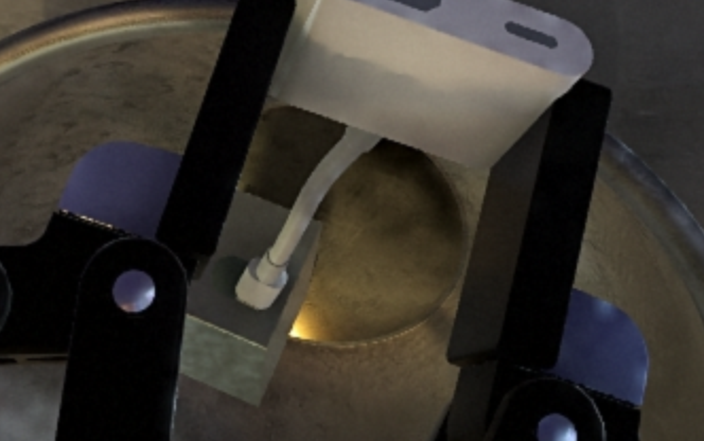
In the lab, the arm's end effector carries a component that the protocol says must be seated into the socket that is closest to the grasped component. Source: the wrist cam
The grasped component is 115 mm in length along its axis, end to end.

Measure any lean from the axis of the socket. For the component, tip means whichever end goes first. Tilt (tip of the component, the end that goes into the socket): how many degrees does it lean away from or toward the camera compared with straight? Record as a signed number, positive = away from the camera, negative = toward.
4.0°
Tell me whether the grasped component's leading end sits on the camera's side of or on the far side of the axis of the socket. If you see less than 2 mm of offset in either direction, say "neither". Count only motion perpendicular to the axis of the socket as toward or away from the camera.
camera's side
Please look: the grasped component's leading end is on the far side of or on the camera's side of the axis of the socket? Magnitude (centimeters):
0.65 cm to the camera's side
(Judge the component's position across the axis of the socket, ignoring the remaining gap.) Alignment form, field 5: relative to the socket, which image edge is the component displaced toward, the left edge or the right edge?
Right edge
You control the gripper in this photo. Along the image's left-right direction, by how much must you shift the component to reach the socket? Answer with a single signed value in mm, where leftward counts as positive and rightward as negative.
+2.5 mm
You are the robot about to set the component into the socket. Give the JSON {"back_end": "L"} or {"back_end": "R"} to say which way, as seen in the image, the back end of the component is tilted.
{"back_end": "R"}
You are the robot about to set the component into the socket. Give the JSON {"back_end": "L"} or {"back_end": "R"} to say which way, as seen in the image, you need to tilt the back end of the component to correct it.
{"back_end": "L"}
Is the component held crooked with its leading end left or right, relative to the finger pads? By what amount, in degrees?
1.5° left
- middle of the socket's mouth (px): (238, 279)
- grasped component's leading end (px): (247, 303)
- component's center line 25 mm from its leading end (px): (274, 264)
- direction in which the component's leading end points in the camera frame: [-0.23, 0.49, 0.84]
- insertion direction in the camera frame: [-0.05, 0.57, 0.82]
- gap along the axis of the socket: 0.18 cm
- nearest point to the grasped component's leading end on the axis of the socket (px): (238, 275)
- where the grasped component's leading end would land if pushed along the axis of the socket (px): (247, 307)
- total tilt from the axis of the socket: 11.3°
